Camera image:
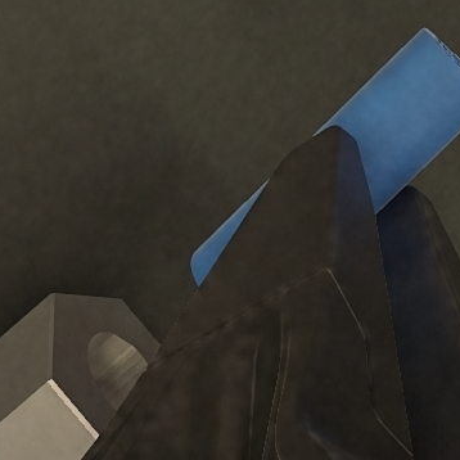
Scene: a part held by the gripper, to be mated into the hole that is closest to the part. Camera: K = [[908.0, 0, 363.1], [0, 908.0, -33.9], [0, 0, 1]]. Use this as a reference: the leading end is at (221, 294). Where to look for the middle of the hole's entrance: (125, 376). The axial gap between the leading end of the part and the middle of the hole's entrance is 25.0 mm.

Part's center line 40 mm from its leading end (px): (409, 111)
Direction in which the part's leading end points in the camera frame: [-0.71, 0.70, 0.06]
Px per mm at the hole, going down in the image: 6.2
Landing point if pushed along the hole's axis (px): (99, 399)
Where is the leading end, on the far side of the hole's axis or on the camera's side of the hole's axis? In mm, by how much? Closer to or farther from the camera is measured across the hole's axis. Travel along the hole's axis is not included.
Camera's side, 9.6 mm
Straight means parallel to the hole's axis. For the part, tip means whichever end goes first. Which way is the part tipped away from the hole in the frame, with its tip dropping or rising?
dropping
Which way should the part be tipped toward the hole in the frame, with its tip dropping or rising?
rising
